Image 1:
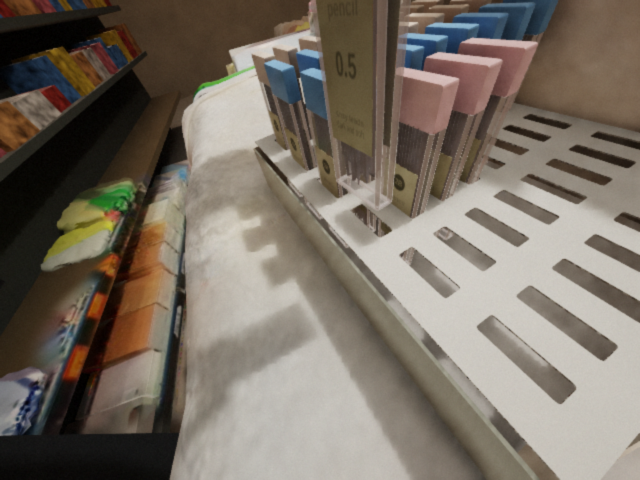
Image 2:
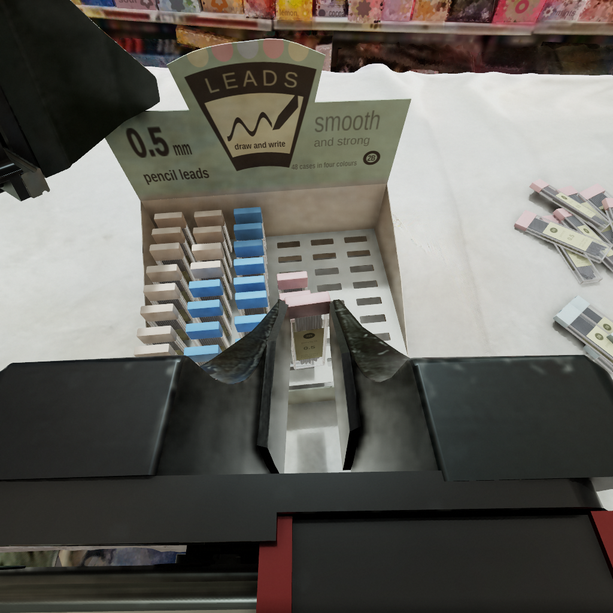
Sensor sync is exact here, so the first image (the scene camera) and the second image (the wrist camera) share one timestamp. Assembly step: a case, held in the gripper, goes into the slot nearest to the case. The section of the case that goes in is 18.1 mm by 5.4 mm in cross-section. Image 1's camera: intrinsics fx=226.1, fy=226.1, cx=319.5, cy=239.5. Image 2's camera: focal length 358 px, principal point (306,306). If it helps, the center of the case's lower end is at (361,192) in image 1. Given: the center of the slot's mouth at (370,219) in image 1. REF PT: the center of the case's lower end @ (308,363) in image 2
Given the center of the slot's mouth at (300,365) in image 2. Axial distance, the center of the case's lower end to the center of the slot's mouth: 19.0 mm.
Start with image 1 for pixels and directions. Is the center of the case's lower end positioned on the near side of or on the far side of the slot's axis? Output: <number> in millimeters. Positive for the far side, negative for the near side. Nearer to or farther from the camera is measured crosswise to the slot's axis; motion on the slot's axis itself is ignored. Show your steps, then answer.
Image 1: leading end at (361,192), slot at (370,219)
Image 2: leading end at (308,363), slot at (300,365)
Let g be the gap along the axis, d the offset away from image 1's camera, and s the offset to the right in image 1
s ≈ -2.5 mm
In image 1 it looks 7.6 mm out along the axis: 0.7 g + 0.72 d + 0.02 s = 7.6
In image 2 it looks 5.0 mm across the axis (right is positive): -0.83 d + 0.56 s = 5.0
Solving: g = 18.9 mm, d = -7.7 mm
Final answer: -7.7

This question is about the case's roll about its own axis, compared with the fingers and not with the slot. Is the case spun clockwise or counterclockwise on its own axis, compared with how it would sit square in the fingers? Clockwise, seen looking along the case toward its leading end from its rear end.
counterclockwise

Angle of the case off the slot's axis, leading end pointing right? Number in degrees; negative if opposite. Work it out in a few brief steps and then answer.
Leading end at (361,192)
30 mm back along its center line: (356,56)
If it were straight, that would be at (358,56)
The difference has a component of 2.0 px left
At about 5.82 px/mm, that's 2.0 / 5.82 = 0.3 mm
Its rear end leans asin(0.3 / 30) = 1° that way, so its leading end points right
Final answer: 1

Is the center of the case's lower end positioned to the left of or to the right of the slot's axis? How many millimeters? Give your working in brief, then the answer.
Leading end at (361,192), slot at (370,219)
Gap along the axis ≈ 19.0 mm
Pushed straight in, it lands at (362,236)
Its miss has a component of 7.4 px left
Scale that way ≈ 2.92 px/mm
Offset = 7.4 / 2.92 = 2.5 mm
Final answer: left, 2.5 mm

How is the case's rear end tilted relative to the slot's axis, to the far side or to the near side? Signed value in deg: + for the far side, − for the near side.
1
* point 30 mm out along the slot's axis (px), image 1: (371,138)
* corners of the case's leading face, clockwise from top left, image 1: (335,182), (349,174), (392,203), (376,213)
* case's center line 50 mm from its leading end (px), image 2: (308,325)
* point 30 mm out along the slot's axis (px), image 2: (299,346)
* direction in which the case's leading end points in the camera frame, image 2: [0.01, 0.49, 0.87]
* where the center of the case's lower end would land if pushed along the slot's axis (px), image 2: (308,374)
